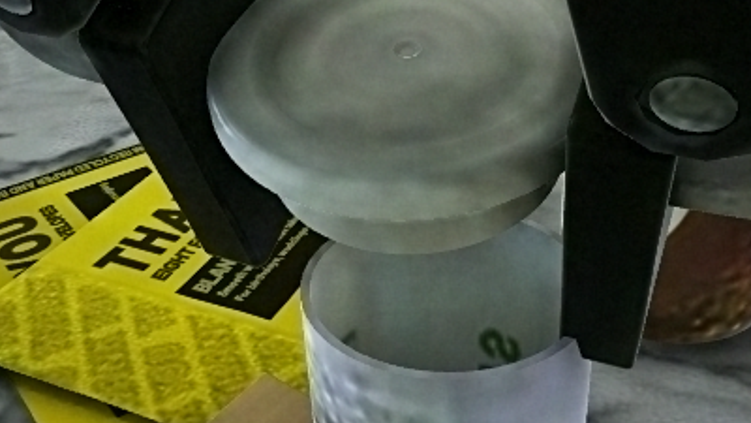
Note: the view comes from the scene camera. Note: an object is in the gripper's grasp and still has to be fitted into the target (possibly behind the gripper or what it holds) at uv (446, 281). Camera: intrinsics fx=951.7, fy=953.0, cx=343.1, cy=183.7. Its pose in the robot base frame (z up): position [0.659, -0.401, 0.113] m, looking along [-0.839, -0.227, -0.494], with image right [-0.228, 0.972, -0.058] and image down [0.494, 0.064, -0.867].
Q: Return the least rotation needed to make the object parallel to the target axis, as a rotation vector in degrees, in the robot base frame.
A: [1, -15, 0]

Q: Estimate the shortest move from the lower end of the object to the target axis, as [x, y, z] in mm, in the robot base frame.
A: [-0.8, 2.8, 0.0]

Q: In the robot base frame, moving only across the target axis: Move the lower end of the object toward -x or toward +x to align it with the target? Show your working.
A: Move to the right ≈ 2.9 mm, along [-0.16, 0.99, 0.00]
Move further from the camera ≈ 0.3 mm, along [-0.99, -0.16, 0.00]
x: 2.9 × -0.16 + 0.3 × -0.99 = -0.8 mm
Answer: -x

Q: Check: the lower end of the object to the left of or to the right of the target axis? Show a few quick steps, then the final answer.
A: Bottom at (414, 143), target at (446, 281)
Gap along the axis ≈ 15.9 mm
Pushed straight in, it lands at (417, 283)
Its miss has a component of 28.7 px to the left
Scale that way ≈ 9.91 px/mm
Offset = 28.7 / 9.91 = 2.9 mm
Answer: Left

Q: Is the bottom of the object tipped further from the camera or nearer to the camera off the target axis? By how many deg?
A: 15° further

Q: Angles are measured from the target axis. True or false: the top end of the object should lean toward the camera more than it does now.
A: False
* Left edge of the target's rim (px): (309, 281)
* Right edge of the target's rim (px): (587, 280)
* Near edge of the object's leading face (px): (415, 254)
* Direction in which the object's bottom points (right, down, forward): [0.10, 0.71, 0.69]
